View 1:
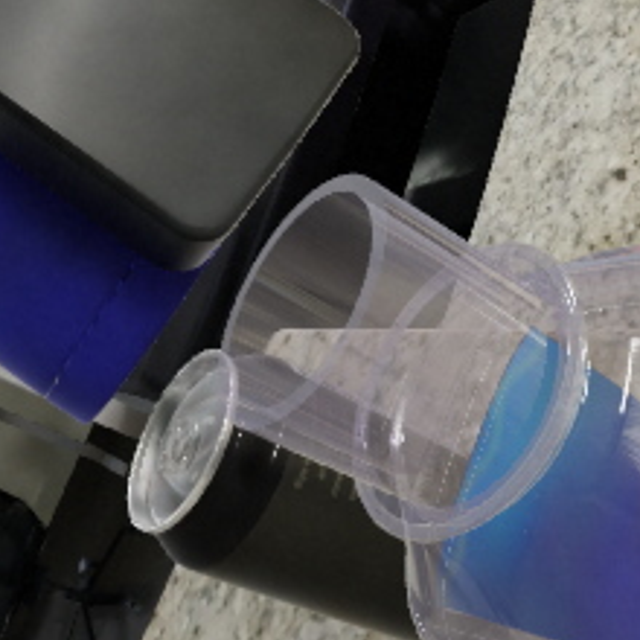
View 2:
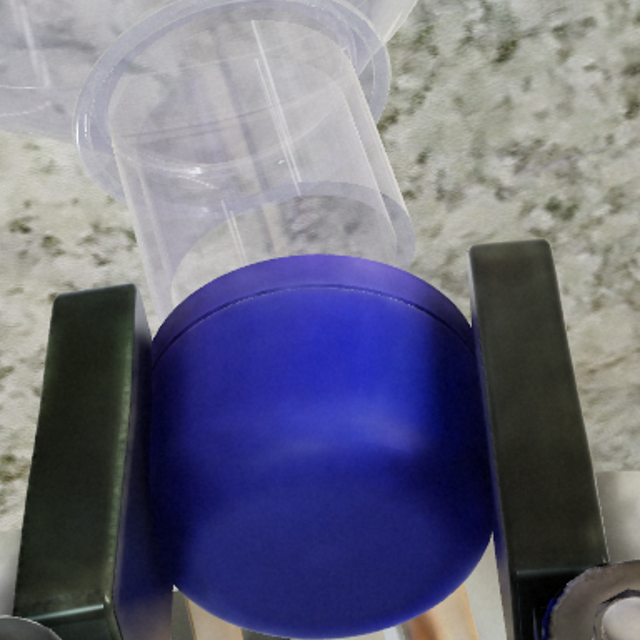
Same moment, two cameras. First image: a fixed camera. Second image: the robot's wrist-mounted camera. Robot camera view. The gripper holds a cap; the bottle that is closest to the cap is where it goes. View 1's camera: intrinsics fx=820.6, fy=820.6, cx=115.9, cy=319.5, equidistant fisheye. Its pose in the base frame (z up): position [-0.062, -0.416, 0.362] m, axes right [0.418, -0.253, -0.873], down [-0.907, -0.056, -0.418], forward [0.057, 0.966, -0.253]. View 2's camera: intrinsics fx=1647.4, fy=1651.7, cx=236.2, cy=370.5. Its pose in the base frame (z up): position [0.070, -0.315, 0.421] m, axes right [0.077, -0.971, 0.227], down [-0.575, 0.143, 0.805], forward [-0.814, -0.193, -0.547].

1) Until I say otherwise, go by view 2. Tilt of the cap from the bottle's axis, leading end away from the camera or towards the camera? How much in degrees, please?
Away, 13°

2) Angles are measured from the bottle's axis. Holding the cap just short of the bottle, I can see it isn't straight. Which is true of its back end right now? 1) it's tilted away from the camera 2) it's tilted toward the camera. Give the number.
2
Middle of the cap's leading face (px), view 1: [186, 274]
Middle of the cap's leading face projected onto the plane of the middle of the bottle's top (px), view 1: [283, 324]
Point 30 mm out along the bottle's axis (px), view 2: [372, 554]
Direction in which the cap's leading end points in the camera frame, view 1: [0.83, 0.56, 0.01]
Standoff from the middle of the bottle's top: 1.02 cm
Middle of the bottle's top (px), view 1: [293, 297]
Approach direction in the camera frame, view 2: [-0.23, -0.81, 0.55]

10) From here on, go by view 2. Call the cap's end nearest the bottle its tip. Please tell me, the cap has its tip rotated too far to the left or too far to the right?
Too far to the right.

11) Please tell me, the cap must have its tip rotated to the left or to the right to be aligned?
To the left.
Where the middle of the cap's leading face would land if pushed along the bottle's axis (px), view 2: [285, 290]

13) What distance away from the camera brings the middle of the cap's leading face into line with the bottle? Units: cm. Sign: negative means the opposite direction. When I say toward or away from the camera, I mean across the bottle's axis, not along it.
-0.26

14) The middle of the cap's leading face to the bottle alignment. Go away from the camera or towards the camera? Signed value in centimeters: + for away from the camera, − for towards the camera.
-0.26
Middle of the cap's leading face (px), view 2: [312, 378]
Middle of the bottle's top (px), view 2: [284, 273]
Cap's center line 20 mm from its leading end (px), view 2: [321, 553]

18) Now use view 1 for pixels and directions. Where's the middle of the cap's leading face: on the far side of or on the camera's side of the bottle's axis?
Camera's side
